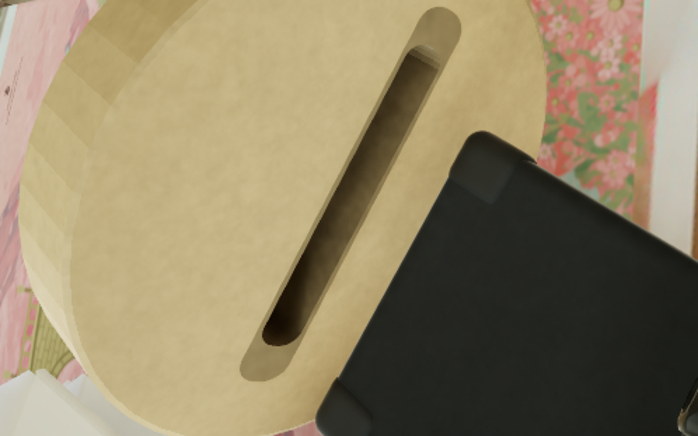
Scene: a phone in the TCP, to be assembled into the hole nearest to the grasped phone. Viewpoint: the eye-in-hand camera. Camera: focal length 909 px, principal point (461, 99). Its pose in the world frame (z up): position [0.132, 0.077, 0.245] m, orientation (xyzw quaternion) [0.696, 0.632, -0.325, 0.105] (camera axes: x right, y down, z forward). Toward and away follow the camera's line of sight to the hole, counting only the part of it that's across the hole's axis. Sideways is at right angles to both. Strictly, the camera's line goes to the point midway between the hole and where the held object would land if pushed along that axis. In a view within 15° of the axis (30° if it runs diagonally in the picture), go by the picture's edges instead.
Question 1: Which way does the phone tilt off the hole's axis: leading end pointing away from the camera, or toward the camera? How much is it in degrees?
0 deg
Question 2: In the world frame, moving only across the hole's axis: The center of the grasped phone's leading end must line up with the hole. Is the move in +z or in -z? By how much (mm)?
5.2 mm +z
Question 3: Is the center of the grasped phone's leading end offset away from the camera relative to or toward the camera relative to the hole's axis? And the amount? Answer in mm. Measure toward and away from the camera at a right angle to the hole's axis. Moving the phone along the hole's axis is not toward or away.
7.7 mm away
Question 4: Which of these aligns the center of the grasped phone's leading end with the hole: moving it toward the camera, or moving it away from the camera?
toward
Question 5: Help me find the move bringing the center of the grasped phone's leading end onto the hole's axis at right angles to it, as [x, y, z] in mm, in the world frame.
[-8.1, 5.5, 5.2]
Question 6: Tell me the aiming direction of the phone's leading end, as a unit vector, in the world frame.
[-0.56, -0.83, 0.01]
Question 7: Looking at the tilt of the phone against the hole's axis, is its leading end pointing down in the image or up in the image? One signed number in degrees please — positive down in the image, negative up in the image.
0
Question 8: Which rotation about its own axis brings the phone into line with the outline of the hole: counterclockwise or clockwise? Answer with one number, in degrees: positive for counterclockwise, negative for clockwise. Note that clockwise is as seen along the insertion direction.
1
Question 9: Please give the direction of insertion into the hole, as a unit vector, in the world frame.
[-0.56, -0.83, 0.00]
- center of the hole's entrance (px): (352, 197)
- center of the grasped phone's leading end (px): (397, 275)
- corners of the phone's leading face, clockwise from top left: (467, 126), (485, 134), (330, 419), (307, 418)
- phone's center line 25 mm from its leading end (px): (468, 333)
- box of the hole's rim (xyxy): [255, 38, 446, 347]
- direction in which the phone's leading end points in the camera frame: [-0.67, -0.38, 0.64]
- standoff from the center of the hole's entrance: 19.7 mm
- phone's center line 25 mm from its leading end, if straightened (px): (468, 333)
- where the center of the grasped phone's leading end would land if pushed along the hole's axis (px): (348, 235)
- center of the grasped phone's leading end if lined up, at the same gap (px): (402, 236)
